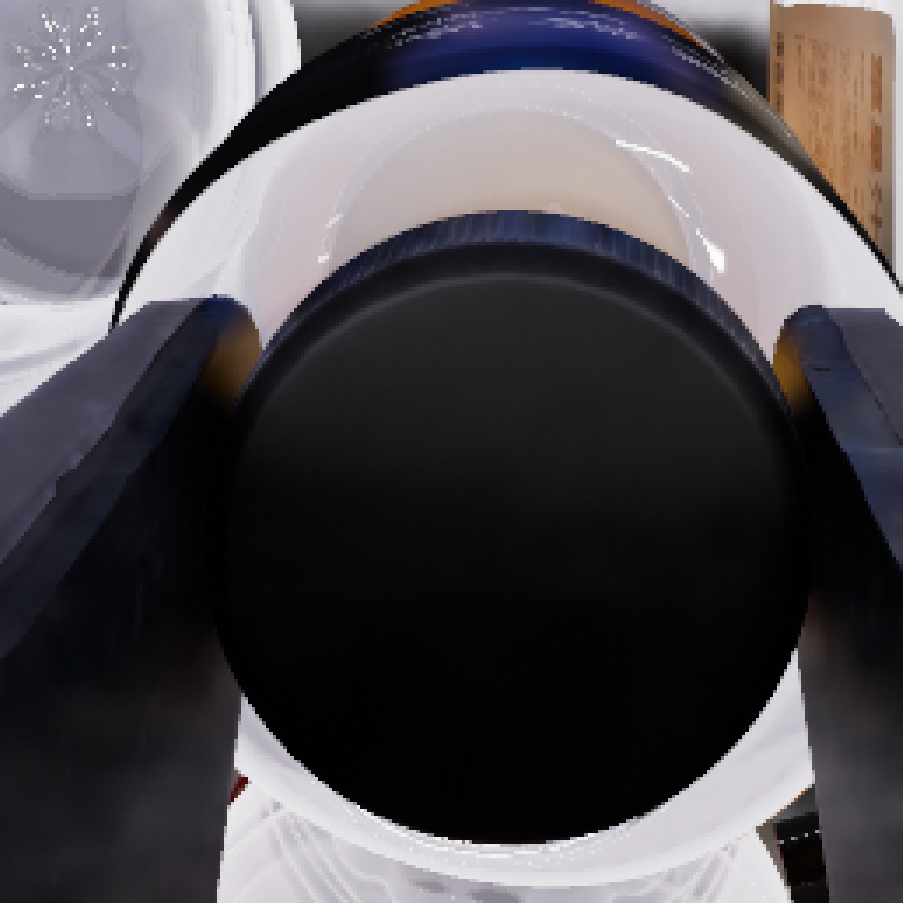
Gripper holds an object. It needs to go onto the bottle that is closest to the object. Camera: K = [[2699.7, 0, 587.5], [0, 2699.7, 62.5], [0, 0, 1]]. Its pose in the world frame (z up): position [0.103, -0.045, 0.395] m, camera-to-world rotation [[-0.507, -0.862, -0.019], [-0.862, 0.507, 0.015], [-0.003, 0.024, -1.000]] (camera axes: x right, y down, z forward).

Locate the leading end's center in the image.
[513, 496]
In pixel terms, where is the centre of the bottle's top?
[496, 639]
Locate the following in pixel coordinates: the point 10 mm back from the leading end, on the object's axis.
[509, 544]
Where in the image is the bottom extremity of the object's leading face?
[514, 780]
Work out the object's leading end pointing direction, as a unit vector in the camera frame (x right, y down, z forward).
[0.00, -0.07, 1.00]
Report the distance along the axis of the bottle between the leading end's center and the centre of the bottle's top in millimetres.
Can't tell exactly when looking along the axis: roughly 0 to 15 mm. A look from the side would help.
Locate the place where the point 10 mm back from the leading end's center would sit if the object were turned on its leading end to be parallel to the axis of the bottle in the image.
[507, 534]
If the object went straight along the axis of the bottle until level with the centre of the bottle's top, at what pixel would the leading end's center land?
[516, 482]
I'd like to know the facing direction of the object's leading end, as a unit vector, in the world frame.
[0.04, -0.02, -1.00]
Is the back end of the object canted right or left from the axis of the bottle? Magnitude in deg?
0°
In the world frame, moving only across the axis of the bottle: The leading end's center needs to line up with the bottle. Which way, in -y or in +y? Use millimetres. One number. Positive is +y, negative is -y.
5.2
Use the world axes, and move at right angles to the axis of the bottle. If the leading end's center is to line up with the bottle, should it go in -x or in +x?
-x
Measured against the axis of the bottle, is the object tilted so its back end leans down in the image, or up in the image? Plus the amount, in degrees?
Down, 3°
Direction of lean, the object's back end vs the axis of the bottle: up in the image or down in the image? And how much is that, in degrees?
Down, 3°
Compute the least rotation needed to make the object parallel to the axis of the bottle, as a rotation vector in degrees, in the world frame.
[1, 3, 0]
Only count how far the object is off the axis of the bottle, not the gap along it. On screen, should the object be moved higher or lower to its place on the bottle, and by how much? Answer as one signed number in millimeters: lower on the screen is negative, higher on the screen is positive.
-8.4 mm
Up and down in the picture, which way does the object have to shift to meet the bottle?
Down
